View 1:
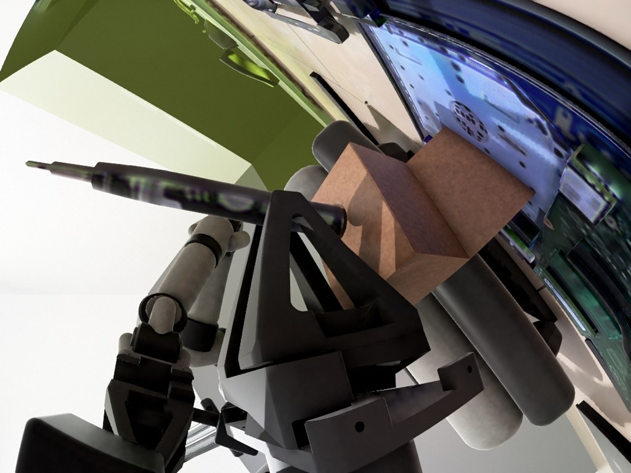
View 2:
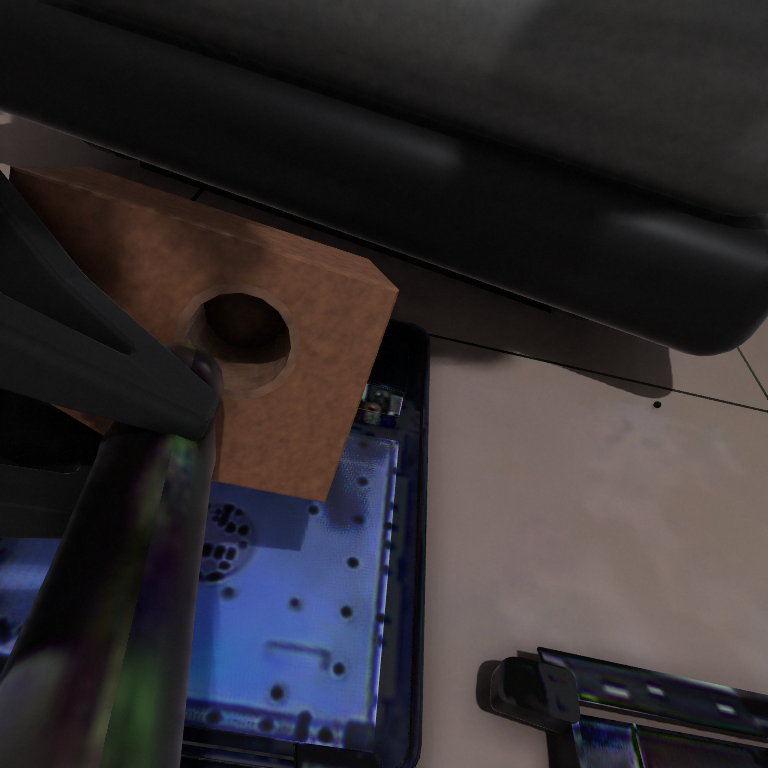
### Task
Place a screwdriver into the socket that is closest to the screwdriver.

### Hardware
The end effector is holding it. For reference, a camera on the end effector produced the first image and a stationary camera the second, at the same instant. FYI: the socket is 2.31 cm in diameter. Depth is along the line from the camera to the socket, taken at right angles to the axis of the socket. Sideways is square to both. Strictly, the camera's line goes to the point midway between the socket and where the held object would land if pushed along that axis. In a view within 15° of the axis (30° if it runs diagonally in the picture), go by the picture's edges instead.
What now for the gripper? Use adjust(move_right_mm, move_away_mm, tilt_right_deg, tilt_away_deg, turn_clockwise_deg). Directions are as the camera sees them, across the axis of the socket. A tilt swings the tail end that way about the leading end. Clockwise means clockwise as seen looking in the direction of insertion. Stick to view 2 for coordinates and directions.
adjust(8.9, -10.1, -4, 1, 0)
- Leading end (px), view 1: [336, 223]
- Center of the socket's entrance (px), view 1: [334, 223]
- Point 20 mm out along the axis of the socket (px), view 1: [304, 218]
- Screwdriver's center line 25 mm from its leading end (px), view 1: [292, 214]
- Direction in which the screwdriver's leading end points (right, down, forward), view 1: [0.87, 0.16, 0.47]
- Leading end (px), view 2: [178, 382]
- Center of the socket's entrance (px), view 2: [238, 343]
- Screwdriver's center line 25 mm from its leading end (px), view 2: [164, 434]
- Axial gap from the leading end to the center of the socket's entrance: 8.2 mm
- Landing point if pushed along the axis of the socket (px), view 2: [185, 369]
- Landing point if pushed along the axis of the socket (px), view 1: [348, 225]
